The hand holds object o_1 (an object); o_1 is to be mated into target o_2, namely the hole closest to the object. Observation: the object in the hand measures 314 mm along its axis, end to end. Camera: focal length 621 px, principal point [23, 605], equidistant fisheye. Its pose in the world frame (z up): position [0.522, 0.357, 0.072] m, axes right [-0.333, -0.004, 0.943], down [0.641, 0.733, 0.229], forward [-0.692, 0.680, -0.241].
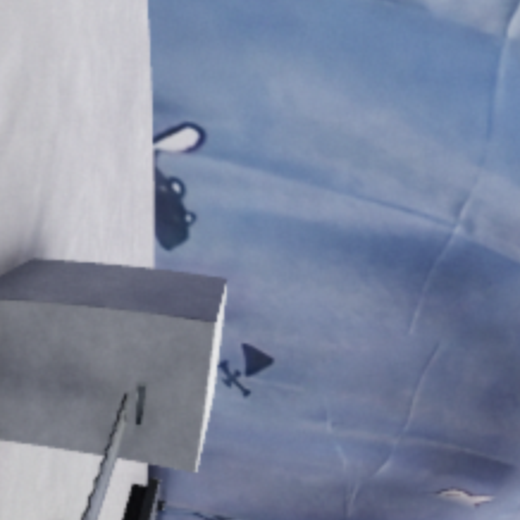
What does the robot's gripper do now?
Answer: Swing the object's rear end 4.0 degrees left, pivoting on its leading end. Shift the object 2.8 mm right. Then guide it straight in.
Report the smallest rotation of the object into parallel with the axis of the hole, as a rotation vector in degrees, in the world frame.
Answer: [0, 4, 0]
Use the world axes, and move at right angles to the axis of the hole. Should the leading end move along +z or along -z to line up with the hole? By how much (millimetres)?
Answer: +z, 2.7 mm
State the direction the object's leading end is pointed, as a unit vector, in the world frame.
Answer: [-1.00, -0.01, -0.07]
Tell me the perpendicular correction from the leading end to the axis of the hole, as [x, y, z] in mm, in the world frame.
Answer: [0.0, 0.6, 2.7]
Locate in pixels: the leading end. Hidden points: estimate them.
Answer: [128, 404]
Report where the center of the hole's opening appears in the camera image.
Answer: [139, 405]
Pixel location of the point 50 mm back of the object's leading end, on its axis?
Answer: [95, 504]
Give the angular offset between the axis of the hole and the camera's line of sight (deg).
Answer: 24.9 degrees
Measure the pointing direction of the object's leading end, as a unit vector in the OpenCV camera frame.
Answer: [0.27, -0.66, 0.70]
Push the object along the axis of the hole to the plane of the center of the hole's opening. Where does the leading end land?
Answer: [129, 401]
